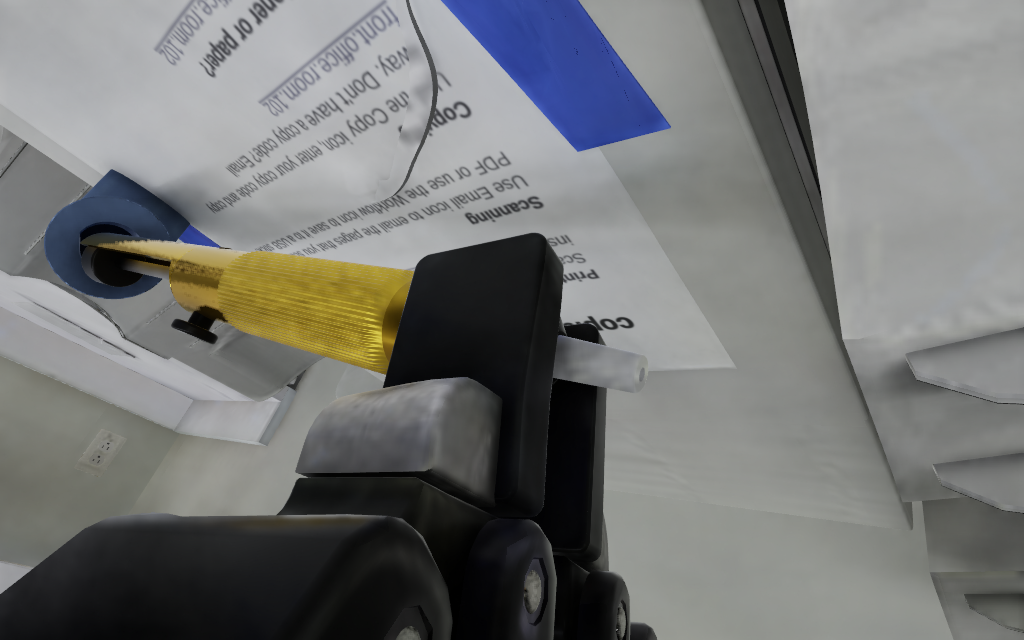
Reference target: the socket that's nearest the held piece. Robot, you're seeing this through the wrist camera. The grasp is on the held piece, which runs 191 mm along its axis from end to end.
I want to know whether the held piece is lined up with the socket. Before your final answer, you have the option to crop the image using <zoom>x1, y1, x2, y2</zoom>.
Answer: <zoom>0, 160, 190, 350</zoom>
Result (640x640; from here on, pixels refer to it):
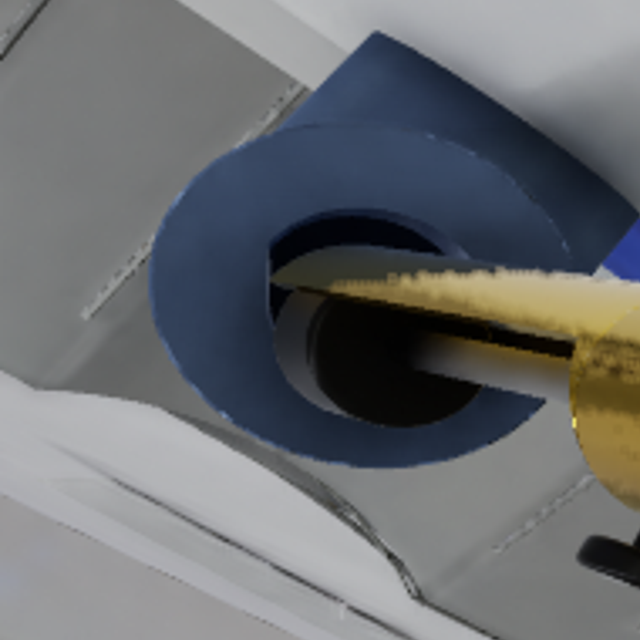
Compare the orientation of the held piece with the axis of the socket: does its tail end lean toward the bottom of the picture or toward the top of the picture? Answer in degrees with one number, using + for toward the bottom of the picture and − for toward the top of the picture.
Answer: 4
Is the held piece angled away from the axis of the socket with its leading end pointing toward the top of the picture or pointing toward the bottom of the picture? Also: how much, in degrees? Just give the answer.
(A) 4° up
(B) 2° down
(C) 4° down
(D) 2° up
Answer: A
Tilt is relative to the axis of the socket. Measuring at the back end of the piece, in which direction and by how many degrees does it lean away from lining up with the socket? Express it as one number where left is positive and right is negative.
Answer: -16°
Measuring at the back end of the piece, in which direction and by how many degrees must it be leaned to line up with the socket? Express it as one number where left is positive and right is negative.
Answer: +16°
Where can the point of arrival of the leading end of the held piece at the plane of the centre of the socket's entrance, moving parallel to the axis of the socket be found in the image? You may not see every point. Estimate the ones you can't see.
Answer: [366, 328]
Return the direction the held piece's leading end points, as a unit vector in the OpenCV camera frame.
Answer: [-0.82, -0.15, 0.56]
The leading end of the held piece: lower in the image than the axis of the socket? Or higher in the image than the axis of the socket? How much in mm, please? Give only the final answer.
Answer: lower, 3.1 mm
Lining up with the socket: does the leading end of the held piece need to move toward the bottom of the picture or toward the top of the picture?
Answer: up
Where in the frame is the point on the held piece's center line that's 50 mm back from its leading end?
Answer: [593, 377]
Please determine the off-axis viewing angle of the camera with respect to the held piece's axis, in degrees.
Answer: 18°
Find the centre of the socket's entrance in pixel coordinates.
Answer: [378, 297]
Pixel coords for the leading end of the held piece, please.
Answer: [368, 329]
